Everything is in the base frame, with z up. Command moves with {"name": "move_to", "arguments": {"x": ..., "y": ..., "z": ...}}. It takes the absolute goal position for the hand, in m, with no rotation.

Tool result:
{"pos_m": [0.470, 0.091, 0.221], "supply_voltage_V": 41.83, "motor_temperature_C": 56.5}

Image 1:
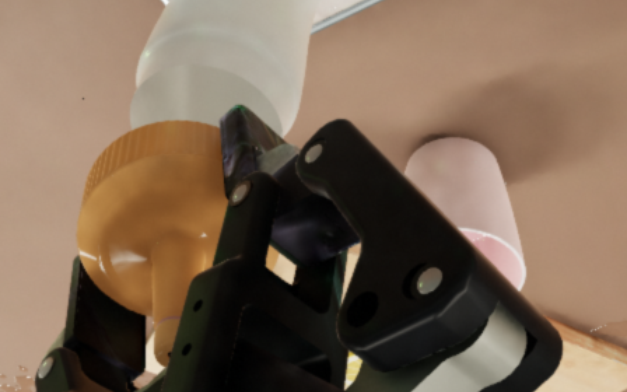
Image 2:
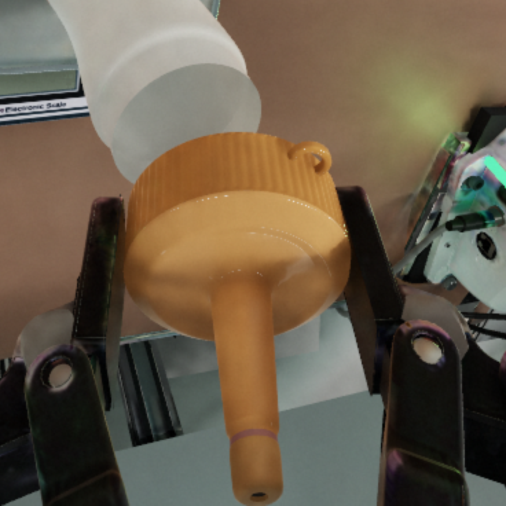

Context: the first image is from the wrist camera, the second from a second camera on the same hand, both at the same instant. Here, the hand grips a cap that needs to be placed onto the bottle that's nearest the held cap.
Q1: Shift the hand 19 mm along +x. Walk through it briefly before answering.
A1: Now at [0.470, 0.091, 0.221]
Move by [0.019, 0.000, 0.000]
x: 0.470 + 0.019 = 0.489
y: 0.091 + 0.000 = 0.091
z: 0.221 + 0.000 = 0.221
So: {"name": "move_to", "arguments": {"x": 0.489, "y": 0.091, "z": 0.221}}
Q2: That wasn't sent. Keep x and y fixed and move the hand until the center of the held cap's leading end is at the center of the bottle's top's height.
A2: {"name": "move_to", "arguments": {"x": 0.470, "y": 0.091, "z": 0.176}}
